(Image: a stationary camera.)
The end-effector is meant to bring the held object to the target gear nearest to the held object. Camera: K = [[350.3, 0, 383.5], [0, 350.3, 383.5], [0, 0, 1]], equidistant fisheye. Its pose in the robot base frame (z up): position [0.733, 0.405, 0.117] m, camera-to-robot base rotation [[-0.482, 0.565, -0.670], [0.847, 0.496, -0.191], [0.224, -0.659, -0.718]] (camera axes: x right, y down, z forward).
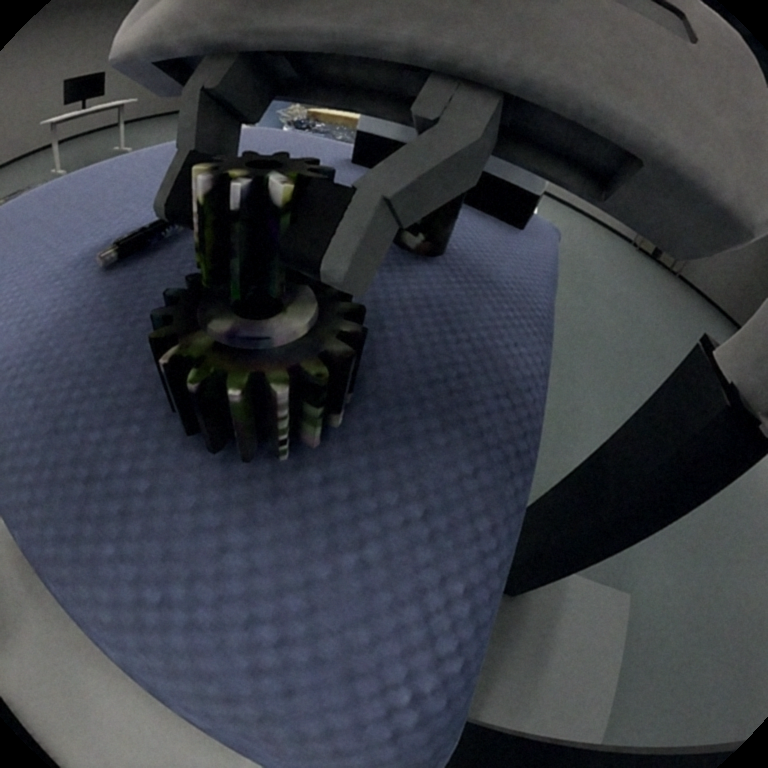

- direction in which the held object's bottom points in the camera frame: [-0.23, 0.65, 0.72]
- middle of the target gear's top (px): (257, 300)

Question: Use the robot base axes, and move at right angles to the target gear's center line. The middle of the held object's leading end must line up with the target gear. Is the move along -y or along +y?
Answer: +y
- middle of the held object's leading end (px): (258, 265)
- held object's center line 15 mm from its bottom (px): (261, 207)
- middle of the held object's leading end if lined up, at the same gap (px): (257, 290)
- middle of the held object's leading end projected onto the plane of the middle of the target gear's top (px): (258, 274)

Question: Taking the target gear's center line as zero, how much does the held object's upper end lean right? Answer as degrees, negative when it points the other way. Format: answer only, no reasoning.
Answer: 0

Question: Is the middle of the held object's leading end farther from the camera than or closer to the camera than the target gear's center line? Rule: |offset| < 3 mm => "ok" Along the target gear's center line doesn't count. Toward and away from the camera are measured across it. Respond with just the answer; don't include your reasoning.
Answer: farther

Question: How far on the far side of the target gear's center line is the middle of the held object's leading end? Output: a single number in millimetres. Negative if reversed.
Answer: +11.1

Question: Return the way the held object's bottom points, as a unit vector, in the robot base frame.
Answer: [-0.01, -0.01, -1.00]

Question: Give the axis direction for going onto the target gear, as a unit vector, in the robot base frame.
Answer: [0.00, 0.00, -1.00]

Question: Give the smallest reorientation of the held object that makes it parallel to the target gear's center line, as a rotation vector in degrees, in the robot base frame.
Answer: [1, 0, 0]

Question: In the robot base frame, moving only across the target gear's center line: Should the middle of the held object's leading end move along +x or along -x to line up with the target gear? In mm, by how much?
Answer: 7.9 mm +x
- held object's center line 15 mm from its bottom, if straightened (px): (261, 206)
